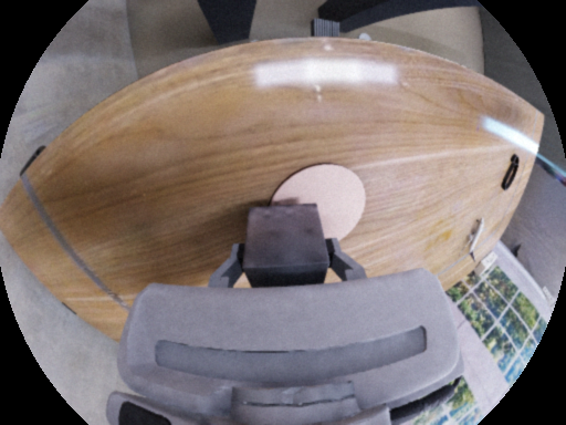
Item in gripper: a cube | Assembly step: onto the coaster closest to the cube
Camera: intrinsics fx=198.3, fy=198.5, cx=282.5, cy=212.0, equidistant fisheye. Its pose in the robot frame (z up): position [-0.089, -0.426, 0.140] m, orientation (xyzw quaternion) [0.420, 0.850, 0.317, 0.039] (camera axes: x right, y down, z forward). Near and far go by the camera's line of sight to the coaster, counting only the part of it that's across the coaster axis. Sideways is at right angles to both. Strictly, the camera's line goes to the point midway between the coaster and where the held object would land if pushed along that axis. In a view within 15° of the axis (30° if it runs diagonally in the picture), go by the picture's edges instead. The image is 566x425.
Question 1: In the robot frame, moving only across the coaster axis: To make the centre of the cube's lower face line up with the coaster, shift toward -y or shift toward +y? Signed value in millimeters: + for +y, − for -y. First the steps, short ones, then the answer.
Move to the right ≈ 33.8 mm, along [-0.90, 0.44, 0.00]
Move further from the camera ≈ 10.4 mm, along [0.44, 0.90, 0.00]
y: 33.8 × 0.44 + 10.4 × 0.9 = 24.2 mm
So: 24.2
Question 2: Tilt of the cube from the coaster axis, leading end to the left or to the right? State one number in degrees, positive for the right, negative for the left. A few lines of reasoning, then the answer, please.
Leading end at [284, 228]
50 mm back along its center line: [287, 280]
If it were straight, that would be at [299, 274]
The difference has a component of 14.8 px to the left
At about 1.42 px/mm, that's 14.8 / 1.42 = 10.4 mm
Its rear end leans asin(10.4 / 50) = 12° that way, so its leading end points to the right
So: 12
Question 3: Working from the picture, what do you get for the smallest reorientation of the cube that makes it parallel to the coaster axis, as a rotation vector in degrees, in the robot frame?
[-1, -13, 0]
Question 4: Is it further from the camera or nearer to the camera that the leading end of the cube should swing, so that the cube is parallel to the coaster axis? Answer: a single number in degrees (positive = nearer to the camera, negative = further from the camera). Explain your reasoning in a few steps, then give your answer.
Leading end at [284, 228]
50 mm back along its center line: [287, 280]
If it were straight, that would be at [299, 274]
The difference has a component of 3.3 px further from the camera
At about 0.82 px/mm, that's 3.3 / 0.82 = 4.0 mm
Its rear end leans asin(4.0 / 50) = 5° that way, so its leading end points nearer to the camera
So: -5
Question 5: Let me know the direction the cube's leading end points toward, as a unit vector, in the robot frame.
[-0.22, 0.02, -0.97]
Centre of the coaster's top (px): [319, 214]
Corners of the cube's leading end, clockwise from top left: [248, 206], [316, 202], [312, 244], [258, 248]
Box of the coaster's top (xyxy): [266, 164, 365, 252]
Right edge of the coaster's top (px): [365, 192]
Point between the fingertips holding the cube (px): [285, 245]
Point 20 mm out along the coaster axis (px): [327, 228]
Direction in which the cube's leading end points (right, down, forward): [-0.04, -0.70, 0.71]
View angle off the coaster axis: 42°
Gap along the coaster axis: 8.4 mm
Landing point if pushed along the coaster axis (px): [282, 222]
